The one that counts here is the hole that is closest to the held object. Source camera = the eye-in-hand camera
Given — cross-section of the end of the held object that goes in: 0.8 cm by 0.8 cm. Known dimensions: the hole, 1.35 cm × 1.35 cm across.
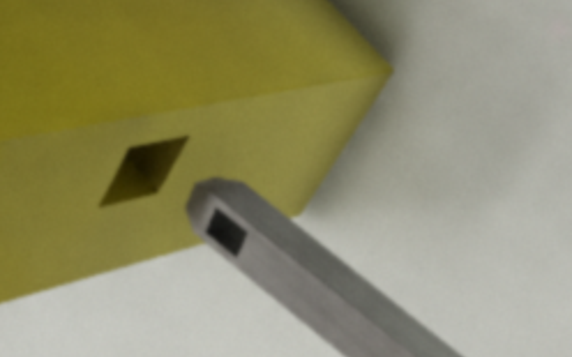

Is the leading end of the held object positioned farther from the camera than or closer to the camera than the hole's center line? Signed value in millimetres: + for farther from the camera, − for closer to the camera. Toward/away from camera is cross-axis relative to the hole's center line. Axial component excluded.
-8.8

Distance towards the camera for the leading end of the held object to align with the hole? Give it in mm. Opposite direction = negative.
-8.8

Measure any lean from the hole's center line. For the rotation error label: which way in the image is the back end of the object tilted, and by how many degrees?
Right, 9°

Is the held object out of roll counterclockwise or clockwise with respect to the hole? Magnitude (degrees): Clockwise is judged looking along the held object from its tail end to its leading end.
2° clockwise

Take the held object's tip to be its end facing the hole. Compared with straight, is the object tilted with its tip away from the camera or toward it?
It's tilted with its tip away from the camera.

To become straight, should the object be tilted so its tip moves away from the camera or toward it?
It should be tilted so its tip moves toward the camera.

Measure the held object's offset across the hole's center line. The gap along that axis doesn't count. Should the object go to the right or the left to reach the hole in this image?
The left

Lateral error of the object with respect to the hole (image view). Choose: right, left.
Right

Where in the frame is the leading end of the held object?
x=199, y=192

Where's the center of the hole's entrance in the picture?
x=144, y=171

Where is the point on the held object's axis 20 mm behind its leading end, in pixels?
x=294, y=268

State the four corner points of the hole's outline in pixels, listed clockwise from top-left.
x=129, y=147, x=190, y=135, x=157, y=193, x=97, y=207

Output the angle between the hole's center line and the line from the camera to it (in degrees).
64

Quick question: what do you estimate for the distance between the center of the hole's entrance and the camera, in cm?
22.5 cm

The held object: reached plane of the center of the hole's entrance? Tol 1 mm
No

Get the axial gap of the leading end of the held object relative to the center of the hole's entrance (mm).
12.9

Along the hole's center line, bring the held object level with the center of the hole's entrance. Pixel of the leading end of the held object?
x=148, y=134

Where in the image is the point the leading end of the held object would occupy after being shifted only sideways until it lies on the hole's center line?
x=193, y=227

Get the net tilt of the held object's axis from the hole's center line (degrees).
9
